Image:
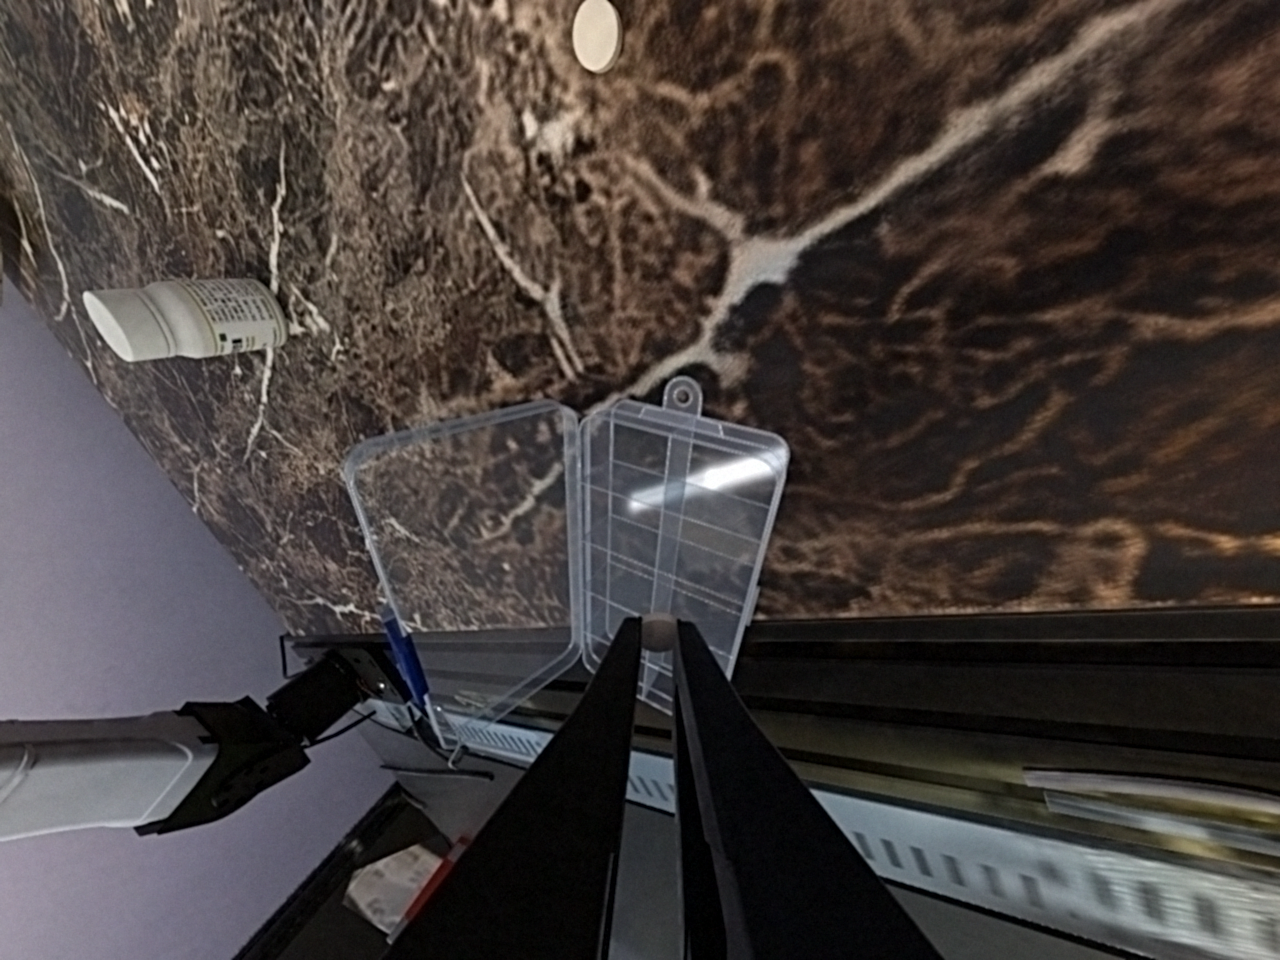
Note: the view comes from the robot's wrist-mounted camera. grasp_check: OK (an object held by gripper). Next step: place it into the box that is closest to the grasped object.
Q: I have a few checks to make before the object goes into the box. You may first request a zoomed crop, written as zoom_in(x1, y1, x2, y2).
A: zoom_in(510, 420, 830, 740)
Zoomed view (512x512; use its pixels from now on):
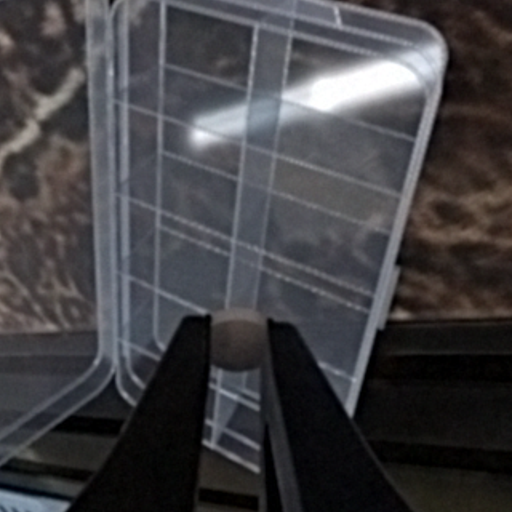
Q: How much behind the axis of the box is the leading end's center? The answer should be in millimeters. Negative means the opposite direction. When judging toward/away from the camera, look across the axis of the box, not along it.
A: -20
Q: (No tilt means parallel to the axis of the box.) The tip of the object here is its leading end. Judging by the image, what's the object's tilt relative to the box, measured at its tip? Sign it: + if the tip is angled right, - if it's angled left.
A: -24°
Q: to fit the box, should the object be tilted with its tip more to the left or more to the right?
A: right
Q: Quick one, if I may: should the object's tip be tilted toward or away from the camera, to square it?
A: Toward
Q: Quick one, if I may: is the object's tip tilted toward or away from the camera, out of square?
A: Away
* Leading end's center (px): [237, 329]
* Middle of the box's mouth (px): [294, 309]
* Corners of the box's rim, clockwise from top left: [235, 242], [374, 297], [353, 376], [227, 319]
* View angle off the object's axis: 47 deg
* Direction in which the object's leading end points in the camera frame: [0.02, -0.46, 0.89]
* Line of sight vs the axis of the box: 49 deg
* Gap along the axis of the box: 27 mm
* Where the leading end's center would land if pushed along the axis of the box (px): [295, 231]
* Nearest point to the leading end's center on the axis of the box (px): [241, 413]
